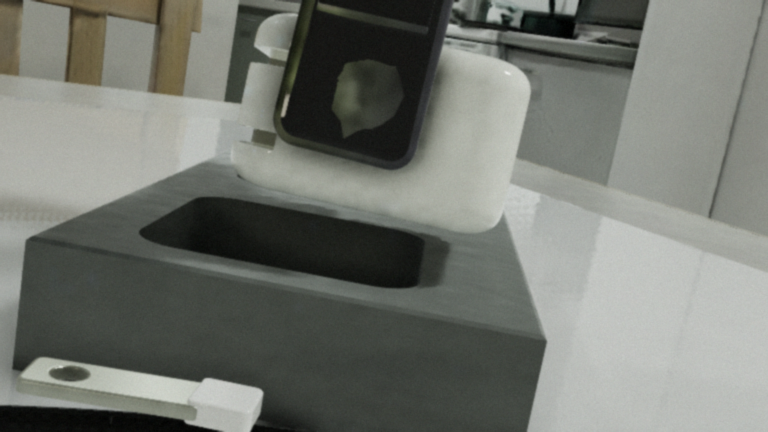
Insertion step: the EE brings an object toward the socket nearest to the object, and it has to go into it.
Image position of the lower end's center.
(364, 205)

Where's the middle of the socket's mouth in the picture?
(296, 236)

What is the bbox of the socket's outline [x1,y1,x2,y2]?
[124, 192, 427, 295]

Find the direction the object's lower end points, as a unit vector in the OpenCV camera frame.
[-0.22, 0.97, 0.07]

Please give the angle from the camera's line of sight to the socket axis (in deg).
77

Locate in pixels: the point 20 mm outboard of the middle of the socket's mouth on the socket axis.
(314, 126)

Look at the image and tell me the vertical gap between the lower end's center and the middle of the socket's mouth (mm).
7

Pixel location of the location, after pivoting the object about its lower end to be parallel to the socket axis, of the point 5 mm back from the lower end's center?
(369, 178)

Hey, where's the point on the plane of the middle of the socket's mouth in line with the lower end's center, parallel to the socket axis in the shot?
(357, 245)

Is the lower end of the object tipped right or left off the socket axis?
left

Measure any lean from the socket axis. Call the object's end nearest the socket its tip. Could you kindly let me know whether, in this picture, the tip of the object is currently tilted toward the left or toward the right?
The tip is tilted toward the left.

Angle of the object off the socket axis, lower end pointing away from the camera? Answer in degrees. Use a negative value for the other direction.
-7

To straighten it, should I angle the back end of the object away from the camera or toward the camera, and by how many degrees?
Toward the camera, 7 degrees

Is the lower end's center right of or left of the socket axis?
right

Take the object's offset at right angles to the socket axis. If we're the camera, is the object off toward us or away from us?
away from us

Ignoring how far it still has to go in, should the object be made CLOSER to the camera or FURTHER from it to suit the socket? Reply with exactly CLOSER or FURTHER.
CLOSER

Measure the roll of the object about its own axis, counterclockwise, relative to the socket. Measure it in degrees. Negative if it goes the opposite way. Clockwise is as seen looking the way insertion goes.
+1
